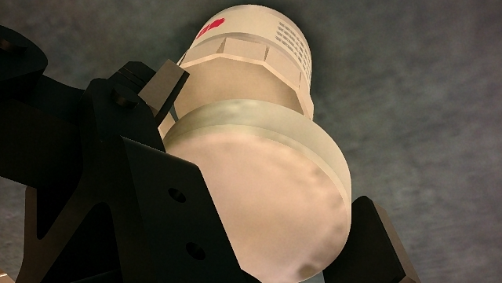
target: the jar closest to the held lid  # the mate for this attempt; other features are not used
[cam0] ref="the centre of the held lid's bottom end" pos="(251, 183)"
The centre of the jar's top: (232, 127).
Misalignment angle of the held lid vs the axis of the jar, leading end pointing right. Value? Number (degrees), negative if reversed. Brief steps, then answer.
Leading end at (251, 183)
10 mm back along its center line: (244, 208)
If it were straight, that would be at (245, 209)
The difference has a component of 1.1 px left
At about 3.95 px/mm, that's 1.1 / 3.95 = 0.3 mm
Its rear end leans asin(0.3 / 10) = 2° that way, so its leading end points right
Final answer: 2

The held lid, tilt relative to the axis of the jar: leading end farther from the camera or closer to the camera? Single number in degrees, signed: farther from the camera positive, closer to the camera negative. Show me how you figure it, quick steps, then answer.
If it were straight, the held lid would be seen about 42° from end-on
It's seen about 41° from end-on
Its rear end leans 42 - 41 = 1° closer to the camera, so its leading end points farther from the camera
Final answer: 1

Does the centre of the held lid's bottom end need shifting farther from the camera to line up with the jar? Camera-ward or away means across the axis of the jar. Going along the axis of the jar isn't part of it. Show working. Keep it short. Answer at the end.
Leading end at (251, 183), jar at (232, 127)
Gap along the axis ≈ 27.5 mm
Pushed straight on, it lands at (263, 126)
Its miss has a component of 8.7 px closer to the camera
Scale that way ≈ 2.57 px/mm
Offset = 8.7 / 2.57 = 3.4 mm
Final answer: yes

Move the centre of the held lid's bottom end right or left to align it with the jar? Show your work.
Leading end at (251, 183), jar at (232, 127)
Gap along the axis ≈ 27.5 mm
Pushed straight on, it lands at (263, 126)
Its miss has a component of 30.6 px right
Scale that way ≈ 3.15 px/mm
Offset = 30.6 / 3.15 = 9.7 mm
Final answer: left

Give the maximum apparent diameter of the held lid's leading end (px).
196

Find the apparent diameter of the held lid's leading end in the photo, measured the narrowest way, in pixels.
150

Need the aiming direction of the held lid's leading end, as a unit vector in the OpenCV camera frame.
[0.17, -0.56, 0.81]

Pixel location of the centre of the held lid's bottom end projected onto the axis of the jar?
(214, 183)

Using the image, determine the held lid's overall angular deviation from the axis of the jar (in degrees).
2
